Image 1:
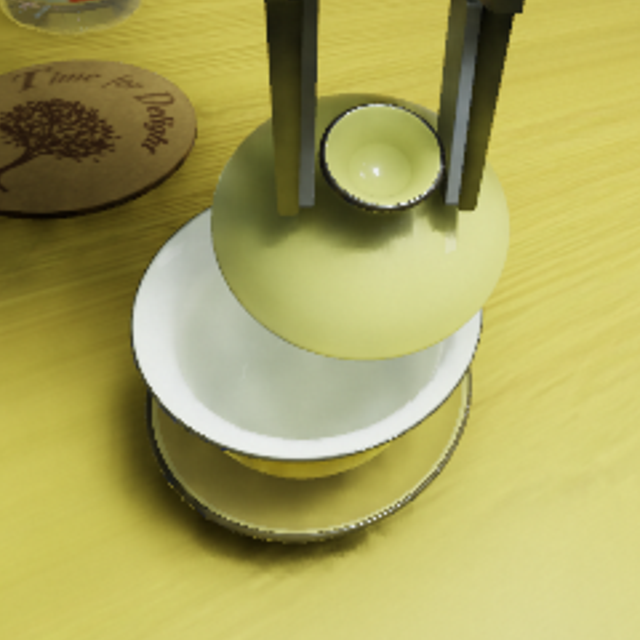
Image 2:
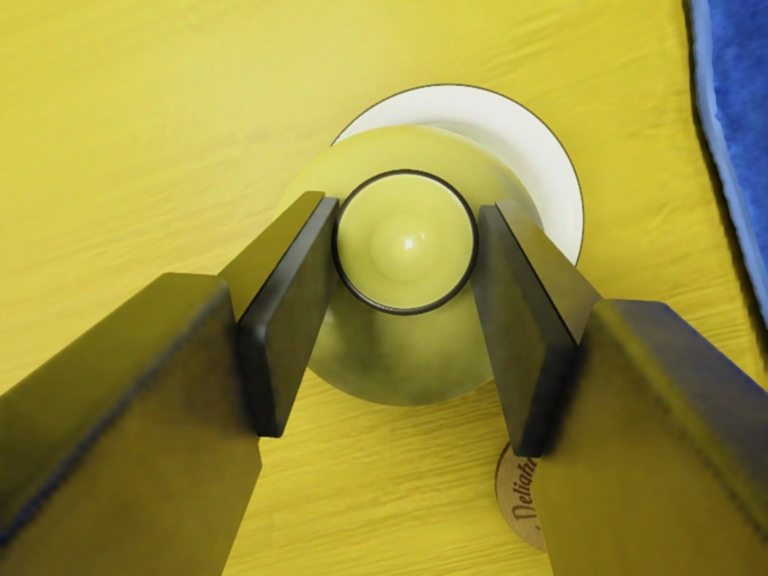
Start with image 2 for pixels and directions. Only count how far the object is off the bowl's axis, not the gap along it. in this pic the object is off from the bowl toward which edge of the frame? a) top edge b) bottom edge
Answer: b
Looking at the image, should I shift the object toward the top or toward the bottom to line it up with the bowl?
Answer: Shift it toward the top of the image.
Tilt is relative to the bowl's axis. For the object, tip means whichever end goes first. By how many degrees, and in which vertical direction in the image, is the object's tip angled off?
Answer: 17° down
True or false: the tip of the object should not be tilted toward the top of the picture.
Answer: False
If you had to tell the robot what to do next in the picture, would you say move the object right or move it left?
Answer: I'd say move it right.
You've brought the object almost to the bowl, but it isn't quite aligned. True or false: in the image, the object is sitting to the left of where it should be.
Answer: True
